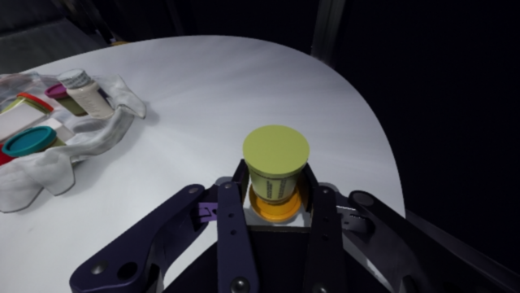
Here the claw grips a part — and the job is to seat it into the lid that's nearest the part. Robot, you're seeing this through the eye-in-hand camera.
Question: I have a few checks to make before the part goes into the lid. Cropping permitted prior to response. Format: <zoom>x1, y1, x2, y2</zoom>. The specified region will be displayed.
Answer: <zoom>230, 140, 350, 260</zoom>
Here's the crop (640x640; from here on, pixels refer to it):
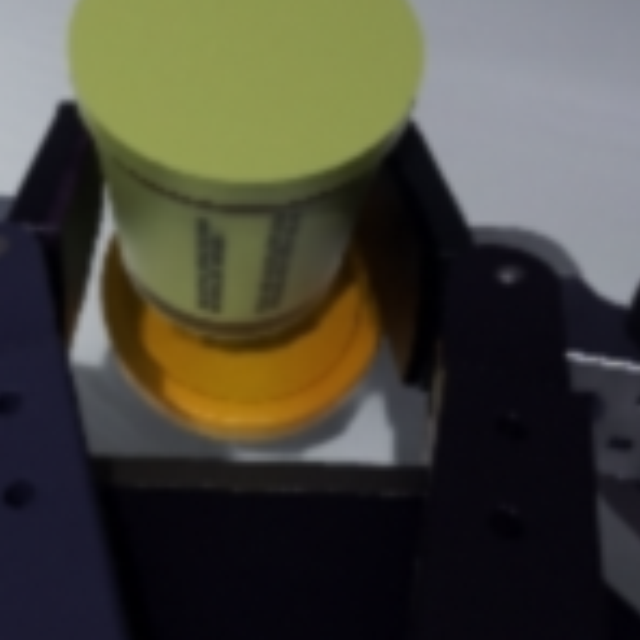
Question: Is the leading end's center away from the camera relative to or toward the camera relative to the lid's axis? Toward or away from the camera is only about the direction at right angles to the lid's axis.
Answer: Away
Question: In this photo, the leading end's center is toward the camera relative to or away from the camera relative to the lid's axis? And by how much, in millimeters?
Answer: 3.3 mm away
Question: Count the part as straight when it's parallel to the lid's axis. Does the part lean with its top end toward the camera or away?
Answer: away
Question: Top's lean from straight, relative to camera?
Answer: 2° away from the camera.
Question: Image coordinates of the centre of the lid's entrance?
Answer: (242, 277)
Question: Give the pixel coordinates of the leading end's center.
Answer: (229, 237)
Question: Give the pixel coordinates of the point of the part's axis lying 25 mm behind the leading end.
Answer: (234, 152)
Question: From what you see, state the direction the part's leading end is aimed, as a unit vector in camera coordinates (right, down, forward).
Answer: [0.03, 0.68, 0.73]
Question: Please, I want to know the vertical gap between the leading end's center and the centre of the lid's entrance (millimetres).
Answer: 8.2
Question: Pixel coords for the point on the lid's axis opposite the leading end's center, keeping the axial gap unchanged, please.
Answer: (243, 255)
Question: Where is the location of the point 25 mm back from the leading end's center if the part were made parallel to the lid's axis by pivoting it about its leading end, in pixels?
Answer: (231, 156)
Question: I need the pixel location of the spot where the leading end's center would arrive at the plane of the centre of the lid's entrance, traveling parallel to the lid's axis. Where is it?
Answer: (228, 259)
